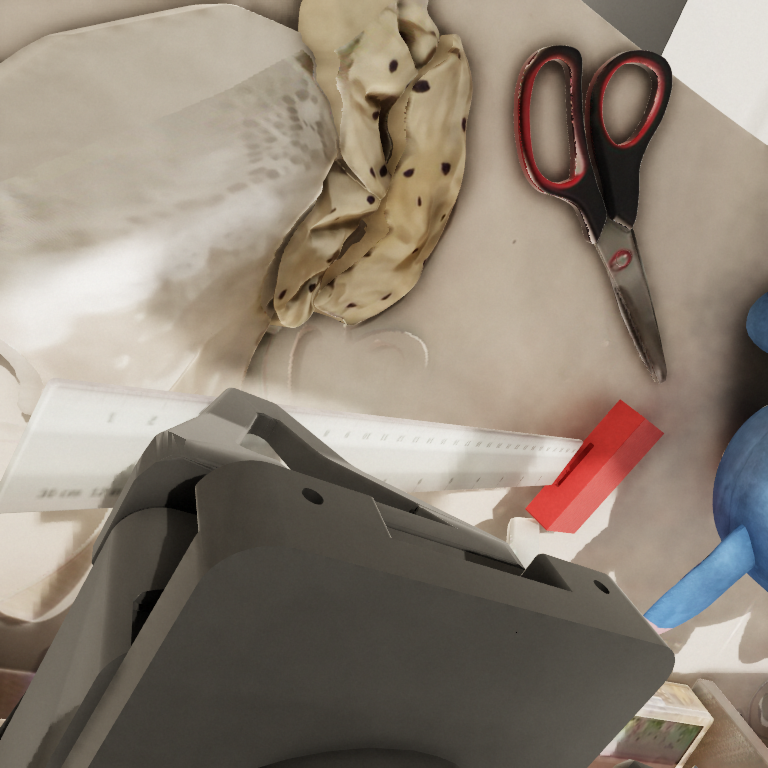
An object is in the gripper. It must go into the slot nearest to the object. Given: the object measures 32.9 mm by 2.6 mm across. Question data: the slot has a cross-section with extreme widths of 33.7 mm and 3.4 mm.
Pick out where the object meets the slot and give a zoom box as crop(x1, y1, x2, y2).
crop(480, 350, 650, 520)
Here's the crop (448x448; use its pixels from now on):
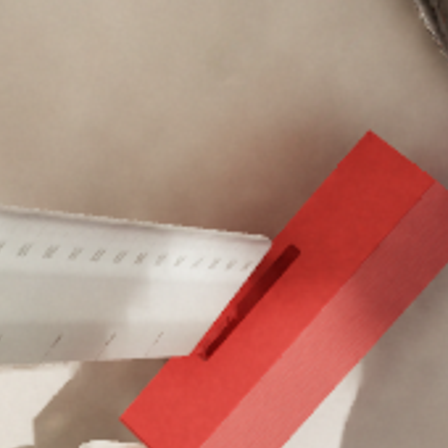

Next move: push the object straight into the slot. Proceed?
Not yet. Tilt the object's rear end 6.6 degrees up in the image, pivoting on its leading end. Roll it 2.1 degrees clockwise, as seen from its rear end. Move the object 2 mm toward the camera. Then guide it straight in.
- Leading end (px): x=226, y=296
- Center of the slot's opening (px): x=247, y=303
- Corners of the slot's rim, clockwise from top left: x=291, y=242, x=302, y=251, x=205, y=363, x=194, y=353
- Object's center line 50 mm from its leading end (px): x=140, y=294
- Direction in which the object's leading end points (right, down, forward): [0.58, 0.11, 0.81]
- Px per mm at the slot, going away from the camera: 4.4
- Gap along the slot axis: 8 mm
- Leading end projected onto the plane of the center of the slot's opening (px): x=239, y=301
